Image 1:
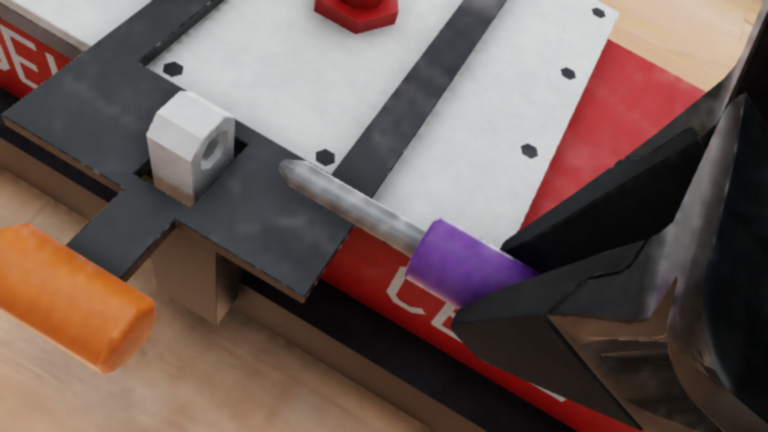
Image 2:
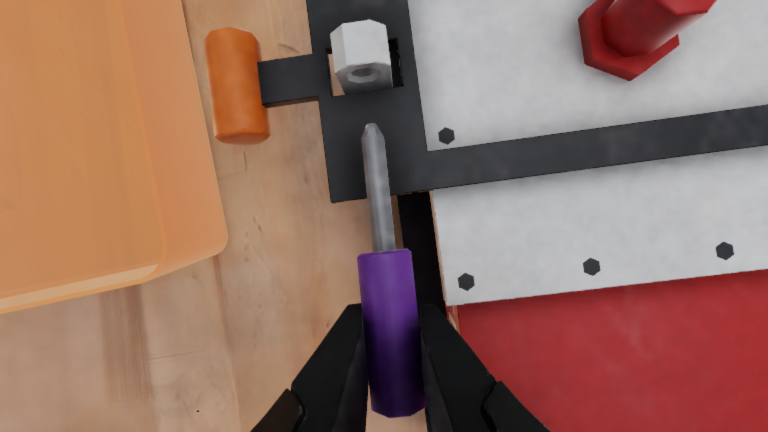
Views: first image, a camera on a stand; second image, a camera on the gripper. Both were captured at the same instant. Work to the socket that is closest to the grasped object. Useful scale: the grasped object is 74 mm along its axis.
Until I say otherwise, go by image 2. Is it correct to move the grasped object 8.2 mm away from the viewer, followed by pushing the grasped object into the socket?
Not yet. Swing the grasped object's back end 2.6° away from the viewer, pivoting on its leading end. Then make that move, and guide it straight in.
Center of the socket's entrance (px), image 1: x=214, y=149
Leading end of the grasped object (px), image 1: x=281, y=164
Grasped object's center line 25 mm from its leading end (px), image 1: x=381, y=222
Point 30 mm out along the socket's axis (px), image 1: x=327, y=216
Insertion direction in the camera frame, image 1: [-0.86, -0.51, 0.06]
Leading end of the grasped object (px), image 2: x=371, y=124
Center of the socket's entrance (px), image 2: x=364, y=75
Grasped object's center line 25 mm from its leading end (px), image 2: x=380, y=216
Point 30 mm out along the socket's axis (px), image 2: x=377, y=176
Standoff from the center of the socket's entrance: 16.7 mm
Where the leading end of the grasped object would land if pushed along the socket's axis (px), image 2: x=363, y=63
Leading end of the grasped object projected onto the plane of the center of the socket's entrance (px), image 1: x=216, y=125
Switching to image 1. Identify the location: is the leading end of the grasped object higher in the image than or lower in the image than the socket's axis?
Higher
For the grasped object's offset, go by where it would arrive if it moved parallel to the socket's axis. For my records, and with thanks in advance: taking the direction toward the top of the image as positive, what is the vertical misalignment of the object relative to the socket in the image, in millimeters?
+4.8 mm
